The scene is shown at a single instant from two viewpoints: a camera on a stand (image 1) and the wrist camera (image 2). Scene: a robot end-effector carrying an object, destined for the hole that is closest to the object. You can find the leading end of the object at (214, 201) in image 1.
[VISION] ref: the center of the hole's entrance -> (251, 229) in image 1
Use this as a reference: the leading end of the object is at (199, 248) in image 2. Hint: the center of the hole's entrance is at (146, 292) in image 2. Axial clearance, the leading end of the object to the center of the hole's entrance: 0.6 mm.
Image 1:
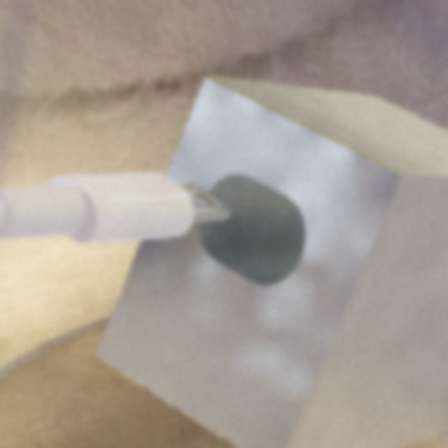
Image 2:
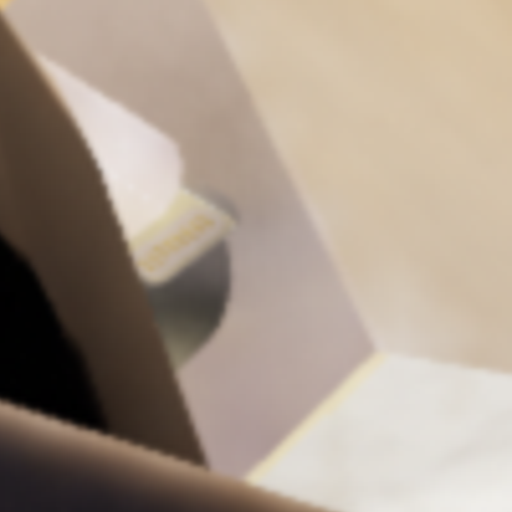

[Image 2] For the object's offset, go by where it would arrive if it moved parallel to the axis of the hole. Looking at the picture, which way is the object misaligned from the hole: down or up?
Up

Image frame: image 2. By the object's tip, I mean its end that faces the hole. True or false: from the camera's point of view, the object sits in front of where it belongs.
True

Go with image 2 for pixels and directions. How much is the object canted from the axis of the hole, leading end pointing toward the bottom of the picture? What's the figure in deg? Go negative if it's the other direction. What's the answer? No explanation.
15

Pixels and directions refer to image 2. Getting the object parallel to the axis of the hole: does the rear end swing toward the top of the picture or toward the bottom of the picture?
down

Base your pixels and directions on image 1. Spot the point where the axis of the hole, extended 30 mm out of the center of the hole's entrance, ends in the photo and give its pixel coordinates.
(81, 230)

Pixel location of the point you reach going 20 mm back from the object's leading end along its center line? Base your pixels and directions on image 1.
(64, 207)

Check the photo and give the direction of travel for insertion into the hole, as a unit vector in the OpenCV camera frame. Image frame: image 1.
[0.58, 0.04, 0.81]

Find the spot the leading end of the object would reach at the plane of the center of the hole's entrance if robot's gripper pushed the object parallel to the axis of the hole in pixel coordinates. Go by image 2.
(207, 250)

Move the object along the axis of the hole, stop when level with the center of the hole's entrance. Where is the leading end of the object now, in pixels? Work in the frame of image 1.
(217, 201)
